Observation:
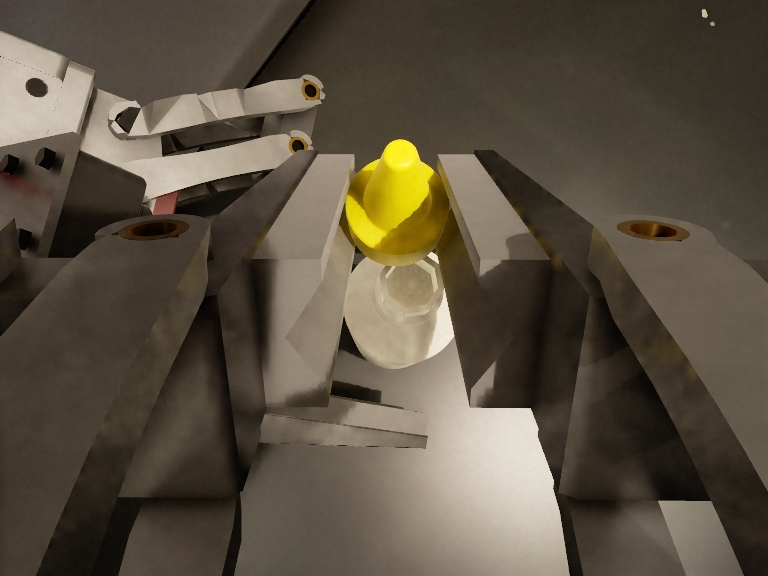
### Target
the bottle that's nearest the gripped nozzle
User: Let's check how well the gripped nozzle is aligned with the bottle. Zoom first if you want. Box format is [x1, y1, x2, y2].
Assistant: [250, 120, 510, 380]
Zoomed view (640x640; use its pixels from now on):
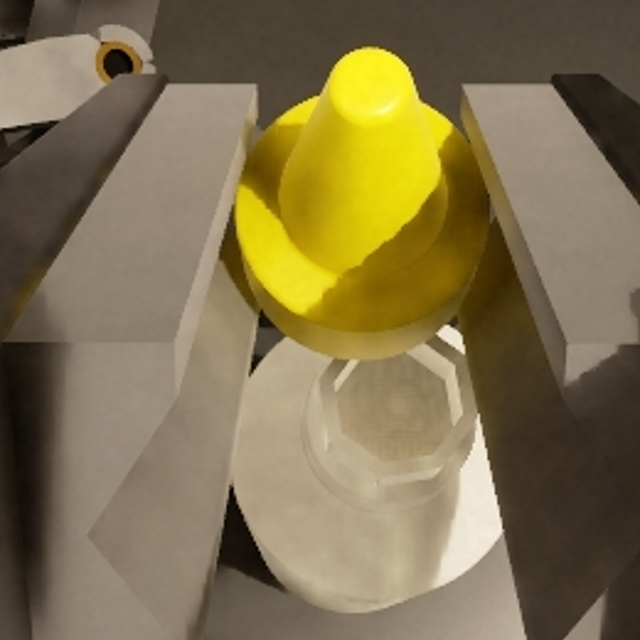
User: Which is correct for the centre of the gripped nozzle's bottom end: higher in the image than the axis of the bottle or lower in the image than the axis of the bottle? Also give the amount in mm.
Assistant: Higher, 10 mm
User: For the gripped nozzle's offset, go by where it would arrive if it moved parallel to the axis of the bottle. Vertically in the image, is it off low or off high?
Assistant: High
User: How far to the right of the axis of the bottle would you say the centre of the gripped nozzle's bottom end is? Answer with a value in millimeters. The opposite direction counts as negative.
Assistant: -4
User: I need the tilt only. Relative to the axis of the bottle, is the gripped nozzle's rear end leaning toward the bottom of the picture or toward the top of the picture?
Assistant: Up
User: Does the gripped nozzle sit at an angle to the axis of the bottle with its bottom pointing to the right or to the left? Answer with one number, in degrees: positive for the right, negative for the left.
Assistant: 1
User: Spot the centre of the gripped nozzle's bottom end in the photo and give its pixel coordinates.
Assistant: (359, 249)
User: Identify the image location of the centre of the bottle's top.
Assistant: (397, 397)
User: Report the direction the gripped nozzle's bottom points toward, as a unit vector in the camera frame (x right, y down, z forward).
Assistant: [0.00, 0.19, 0.98]
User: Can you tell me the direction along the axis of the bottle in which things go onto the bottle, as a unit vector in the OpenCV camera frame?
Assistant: [-0.02, 0.15, 0.99]
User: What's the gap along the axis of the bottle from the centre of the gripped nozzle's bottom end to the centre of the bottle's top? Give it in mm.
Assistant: Hard to tell when looking along the axis: probably 8 to 23 mm. A side view would settle it.
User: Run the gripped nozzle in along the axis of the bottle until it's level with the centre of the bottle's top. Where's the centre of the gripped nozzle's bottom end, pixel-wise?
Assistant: (353, 290)
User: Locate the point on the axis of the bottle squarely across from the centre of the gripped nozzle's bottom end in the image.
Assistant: (410, 369)
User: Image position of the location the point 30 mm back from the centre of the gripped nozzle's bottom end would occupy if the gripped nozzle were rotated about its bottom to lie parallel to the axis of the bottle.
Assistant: (380, 123)
